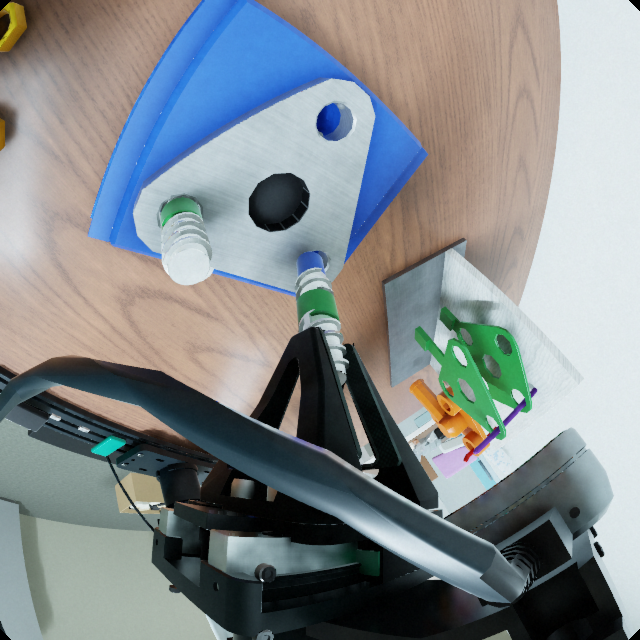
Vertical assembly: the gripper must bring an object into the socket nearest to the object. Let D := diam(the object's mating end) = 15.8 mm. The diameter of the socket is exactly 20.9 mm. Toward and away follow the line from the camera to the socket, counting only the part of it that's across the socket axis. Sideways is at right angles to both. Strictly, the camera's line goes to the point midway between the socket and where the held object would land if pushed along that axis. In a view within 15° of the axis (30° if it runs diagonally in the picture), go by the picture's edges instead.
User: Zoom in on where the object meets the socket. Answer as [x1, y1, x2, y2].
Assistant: [240, 170, 400, 330]
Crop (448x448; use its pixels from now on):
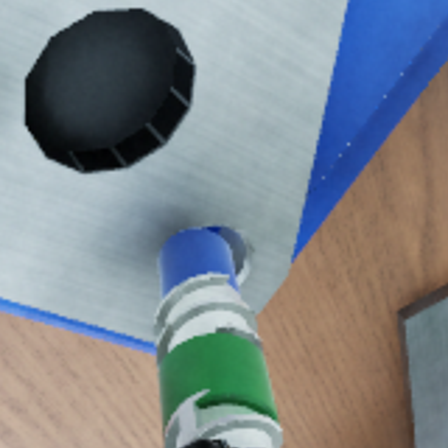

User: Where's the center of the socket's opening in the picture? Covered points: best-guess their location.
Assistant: (207, 267)

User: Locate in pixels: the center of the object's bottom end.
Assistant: (193, 251)

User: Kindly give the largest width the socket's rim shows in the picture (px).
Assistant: 97 px

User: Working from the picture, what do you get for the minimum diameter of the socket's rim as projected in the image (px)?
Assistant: 70 px

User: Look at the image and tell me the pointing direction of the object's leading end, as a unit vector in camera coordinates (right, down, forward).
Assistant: [-0.11, -0.72, 0.69]

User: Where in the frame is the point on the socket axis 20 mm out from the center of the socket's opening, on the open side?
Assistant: (246, 319)

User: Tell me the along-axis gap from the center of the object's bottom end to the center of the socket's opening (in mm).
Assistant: 4.1 mm

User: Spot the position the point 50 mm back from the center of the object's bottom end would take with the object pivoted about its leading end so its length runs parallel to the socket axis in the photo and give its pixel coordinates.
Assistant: (307, 403)

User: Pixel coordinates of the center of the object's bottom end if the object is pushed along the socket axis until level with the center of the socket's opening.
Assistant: (186, 241)

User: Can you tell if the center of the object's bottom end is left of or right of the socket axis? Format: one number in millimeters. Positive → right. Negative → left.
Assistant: -0.3

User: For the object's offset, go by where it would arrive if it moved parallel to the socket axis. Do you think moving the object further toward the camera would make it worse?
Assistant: Yes

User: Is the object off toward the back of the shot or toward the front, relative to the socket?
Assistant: Toward the front

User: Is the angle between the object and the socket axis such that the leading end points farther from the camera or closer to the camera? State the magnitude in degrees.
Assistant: farther, 10 degrees

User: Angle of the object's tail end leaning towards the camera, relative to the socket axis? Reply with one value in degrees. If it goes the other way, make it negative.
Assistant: 10
